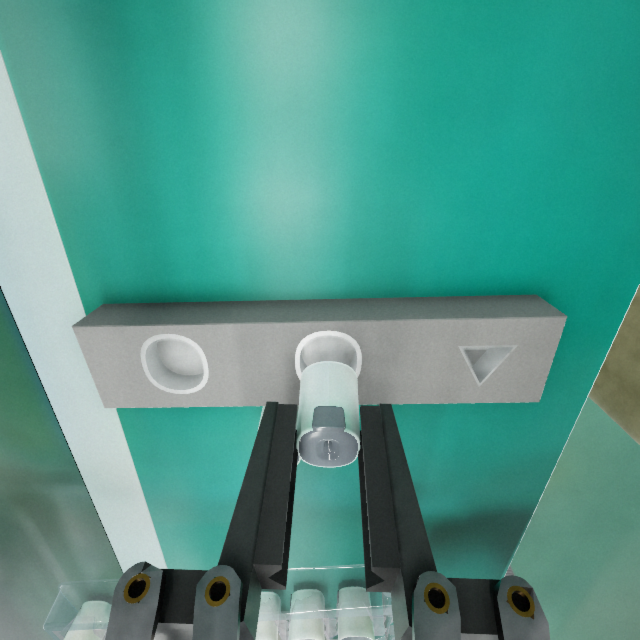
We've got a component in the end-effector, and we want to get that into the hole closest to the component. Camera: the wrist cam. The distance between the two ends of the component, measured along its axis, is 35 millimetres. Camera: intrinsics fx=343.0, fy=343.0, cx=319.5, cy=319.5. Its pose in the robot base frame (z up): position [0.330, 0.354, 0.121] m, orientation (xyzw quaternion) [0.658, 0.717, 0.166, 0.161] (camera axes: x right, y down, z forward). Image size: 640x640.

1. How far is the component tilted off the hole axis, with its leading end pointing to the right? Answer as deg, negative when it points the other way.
1

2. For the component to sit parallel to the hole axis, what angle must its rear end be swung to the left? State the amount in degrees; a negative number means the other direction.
-1
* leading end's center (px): (328, 383)
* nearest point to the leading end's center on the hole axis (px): (328, 374)

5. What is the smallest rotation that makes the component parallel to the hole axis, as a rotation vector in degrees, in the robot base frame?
[0, -11, 0]
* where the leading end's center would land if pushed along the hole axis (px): (328, 370)

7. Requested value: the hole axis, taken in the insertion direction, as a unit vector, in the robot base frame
[0.00, 0.00, -1.00]
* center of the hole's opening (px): (328, 362)
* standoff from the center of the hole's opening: 10.3 mm

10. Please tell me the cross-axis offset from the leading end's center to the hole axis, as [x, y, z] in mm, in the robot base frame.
[-4.8, -0.6, 0.0]
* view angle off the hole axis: 34°
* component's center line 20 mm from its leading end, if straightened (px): (329, 411)

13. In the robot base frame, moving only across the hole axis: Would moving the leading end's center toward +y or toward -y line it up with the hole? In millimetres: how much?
0.6 mm -y

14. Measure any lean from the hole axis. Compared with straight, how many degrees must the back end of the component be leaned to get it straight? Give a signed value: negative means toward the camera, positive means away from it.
-11°

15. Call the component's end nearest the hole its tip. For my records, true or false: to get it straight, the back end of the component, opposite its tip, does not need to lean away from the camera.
True

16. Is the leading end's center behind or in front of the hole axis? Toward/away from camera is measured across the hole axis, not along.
behind

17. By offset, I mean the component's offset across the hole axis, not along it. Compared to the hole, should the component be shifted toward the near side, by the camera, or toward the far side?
Toward the near side, 4.9 mm.
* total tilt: 11°
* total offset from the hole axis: 4.9 mm
